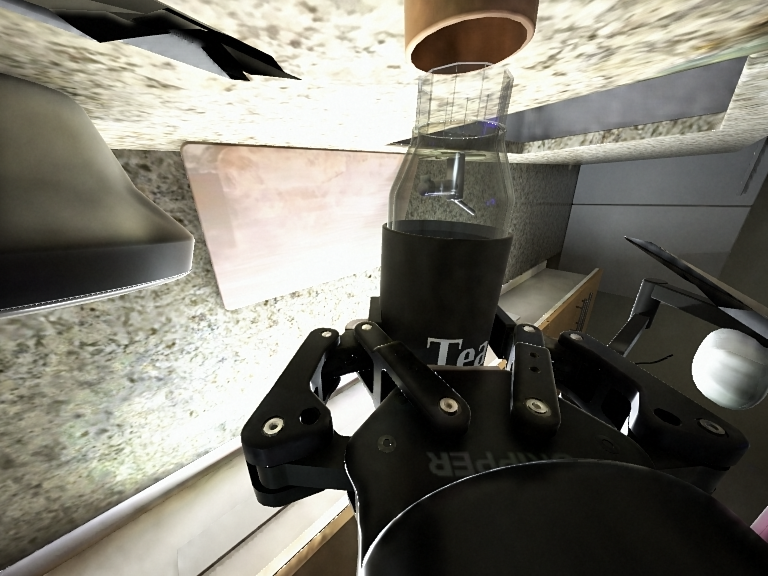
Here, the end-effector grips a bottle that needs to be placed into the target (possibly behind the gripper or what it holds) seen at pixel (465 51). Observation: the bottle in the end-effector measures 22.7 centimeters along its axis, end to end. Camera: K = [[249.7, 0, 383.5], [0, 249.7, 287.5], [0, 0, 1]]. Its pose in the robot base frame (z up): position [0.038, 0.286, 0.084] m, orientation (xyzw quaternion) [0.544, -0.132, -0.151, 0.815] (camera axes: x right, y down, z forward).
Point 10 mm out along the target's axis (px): (463, 83)
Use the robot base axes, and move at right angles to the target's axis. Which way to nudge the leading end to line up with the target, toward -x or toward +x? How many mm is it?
+x, 2 mm
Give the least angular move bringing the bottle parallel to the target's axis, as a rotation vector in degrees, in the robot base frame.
[2, 5, 0]
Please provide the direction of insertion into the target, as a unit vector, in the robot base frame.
[0.00, 0.00, -1.00]
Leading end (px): (463, 83)
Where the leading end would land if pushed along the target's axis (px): (464, 65)
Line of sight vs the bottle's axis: 73 deg
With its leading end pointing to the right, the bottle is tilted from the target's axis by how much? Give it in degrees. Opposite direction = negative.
5
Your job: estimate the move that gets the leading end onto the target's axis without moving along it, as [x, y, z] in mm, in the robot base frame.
[1.7, 13.1, 0.0]
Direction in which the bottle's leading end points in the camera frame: [0.04, -0.93, -0.38]
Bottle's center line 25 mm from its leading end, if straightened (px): (460, 147)
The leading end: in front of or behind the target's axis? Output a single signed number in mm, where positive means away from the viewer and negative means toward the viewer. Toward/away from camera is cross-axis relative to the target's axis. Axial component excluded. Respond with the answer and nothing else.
13
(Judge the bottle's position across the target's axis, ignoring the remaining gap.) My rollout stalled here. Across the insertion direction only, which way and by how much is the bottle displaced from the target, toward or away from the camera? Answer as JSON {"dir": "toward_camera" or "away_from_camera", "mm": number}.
{"dir": "away_from_camera", "mm": 13}
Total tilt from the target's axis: 5 deg
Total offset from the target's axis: 13 mm
